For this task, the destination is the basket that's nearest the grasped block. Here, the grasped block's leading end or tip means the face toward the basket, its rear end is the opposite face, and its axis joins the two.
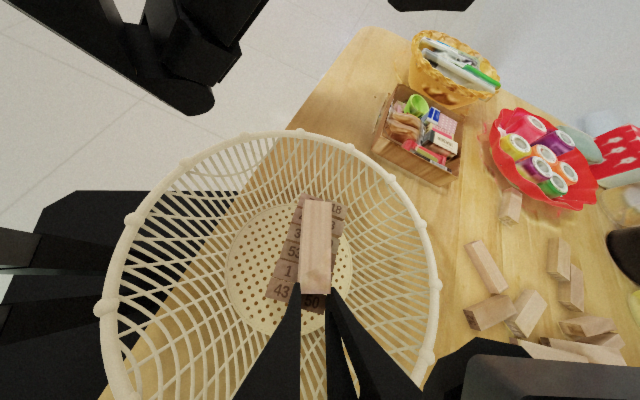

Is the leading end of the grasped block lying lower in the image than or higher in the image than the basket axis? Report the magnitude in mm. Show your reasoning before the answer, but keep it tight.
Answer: Leading end at (313, 245), basket at (302, 255)
Gap along the axis ≈ 3.0 mm
Pushed straight in, it lands at (312, 246)
Its miss has a component of 9.2 px up in the image
Scale that way ≈ 1.3 px/mm
Offset = 9.2 / 1.3 = 7.1 mm
Final answer: 7.1 mm higher
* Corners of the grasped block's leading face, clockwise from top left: (302, 204), (327, 207), (325, 292), (296, 292)
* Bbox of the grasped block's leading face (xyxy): [296, 204, 327, 292]
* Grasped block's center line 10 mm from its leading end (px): (316, 244)
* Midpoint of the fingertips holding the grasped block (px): (313, 290)
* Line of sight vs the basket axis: 10°
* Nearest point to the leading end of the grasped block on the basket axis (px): (302, 254)
